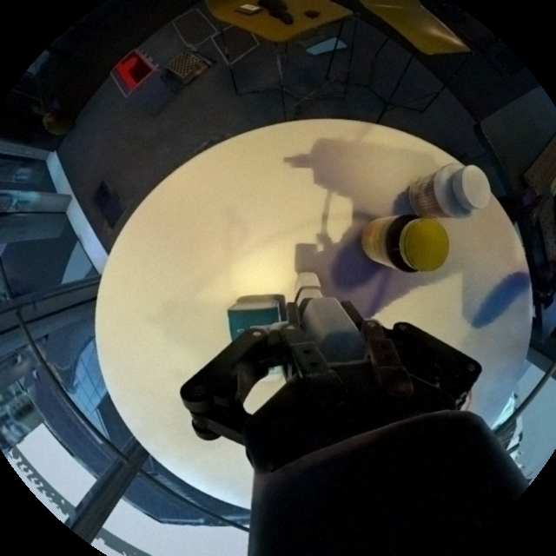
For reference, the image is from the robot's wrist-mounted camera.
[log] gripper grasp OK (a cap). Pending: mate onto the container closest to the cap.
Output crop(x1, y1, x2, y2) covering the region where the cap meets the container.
crop(260, 250, 380, 370)
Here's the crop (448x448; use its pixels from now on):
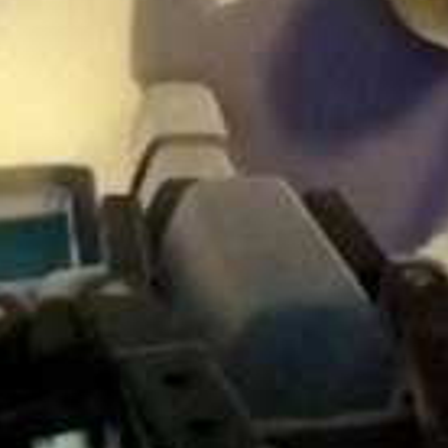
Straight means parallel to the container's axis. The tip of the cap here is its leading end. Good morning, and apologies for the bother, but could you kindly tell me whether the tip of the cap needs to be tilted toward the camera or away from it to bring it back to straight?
Away
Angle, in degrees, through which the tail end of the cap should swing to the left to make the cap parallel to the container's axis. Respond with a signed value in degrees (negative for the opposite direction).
6
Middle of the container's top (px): [195, 275]
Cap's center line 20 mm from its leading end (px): [256, 353]
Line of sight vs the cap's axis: 32°
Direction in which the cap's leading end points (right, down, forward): [-0.04, -0.28, 0.96]
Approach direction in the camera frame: [0.09, -0.19, 0.98]
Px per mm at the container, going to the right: 5.1
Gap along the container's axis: 12.5 mm
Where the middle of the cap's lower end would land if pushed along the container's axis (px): [224, 267]
